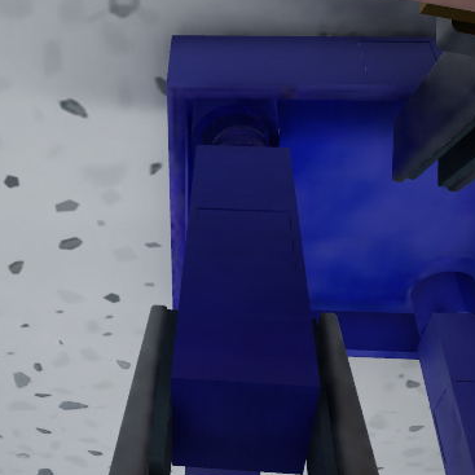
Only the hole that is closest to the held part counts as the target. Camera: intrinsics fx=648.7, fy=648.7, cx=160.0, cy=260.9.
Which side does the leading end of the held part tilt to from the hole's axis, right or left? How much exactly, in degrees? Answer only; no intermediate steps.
0°
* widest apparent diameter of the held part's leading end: 57 px
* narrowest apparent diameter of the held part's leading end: 50 px
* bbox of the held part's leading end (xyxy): [212, 124, 268, 174]
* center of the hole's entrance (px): (235,141)
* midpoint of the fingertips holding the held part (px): (240,343)
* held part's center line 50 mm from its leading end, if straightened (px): (241,249)
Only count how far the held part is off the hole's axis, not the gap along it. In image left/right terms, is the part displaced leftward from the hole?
No
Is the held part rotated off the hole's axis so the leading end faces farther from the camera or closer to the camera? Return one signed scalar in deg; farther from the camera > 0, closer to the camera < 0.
10
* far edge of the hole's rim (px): (235,168)
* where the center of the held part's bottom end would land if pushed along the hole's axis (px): (239,141)
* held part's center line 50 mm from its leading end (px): (240,228)
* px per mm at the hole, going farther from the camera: 2.2
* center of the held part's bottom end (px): (240,149)
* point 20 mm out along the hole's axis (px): (235,177)
